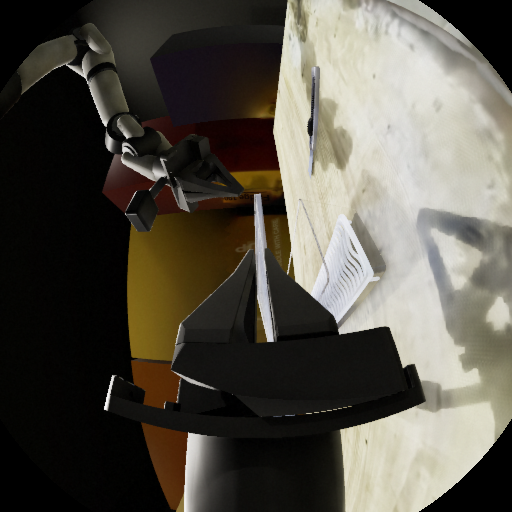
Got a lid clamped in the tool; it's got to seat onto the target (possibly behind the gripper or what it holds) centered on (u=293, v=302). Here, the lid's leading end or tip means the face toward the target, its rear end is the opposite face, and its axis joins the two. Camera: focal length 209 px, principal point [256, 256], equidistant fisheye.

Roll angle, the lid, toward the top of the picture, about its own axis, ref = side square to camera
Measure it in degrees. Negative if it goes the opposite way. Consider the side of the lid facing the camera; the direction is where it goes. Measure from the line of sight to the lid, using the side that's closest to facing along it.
25
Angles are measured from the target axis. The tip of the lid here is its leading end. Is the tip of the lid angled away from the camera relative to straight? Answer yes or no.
no
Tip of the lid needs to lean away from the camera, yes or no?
Yes
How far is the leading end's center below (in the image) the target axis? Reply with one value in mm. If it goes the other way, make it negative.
5
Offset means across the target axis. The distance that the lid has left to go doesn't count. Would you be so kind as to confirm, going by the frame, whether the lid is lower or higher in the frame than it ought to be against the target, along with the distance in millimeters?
Lower, 5 mm
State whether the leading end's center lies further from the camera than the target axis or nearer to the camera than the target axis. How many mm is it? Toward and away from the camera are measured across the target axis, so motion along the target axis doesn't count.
Unclear from this view: probably between 34 mm nearer and 4 mm nearer. I'd look again from closer, or from another side.
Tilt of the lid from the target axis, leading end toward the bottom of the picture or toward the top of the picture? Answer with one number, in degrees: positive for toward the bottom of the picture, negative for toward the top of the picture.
1
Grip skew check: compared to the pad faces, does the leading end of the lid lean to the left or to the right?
right
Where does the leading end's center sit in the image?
[272, 308]
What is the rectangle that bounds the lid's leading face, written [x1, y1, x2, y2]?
[260, 191, 276, 366]
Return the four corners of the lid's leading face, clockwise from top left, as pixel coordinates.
[260, 191], [273, 312], [276, 366], [266, 292]
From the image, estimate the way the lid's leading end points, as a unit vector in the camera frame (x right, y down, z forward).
[0.99, -0.09, -0.08]
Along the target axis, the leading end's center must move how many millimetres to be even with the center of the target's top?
32 mm
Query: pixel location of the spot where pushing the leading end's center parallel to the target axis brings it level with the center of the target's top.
[295, 305]
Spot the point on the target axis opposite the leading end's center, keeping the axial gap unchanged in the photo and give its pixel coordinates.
[270, 304]
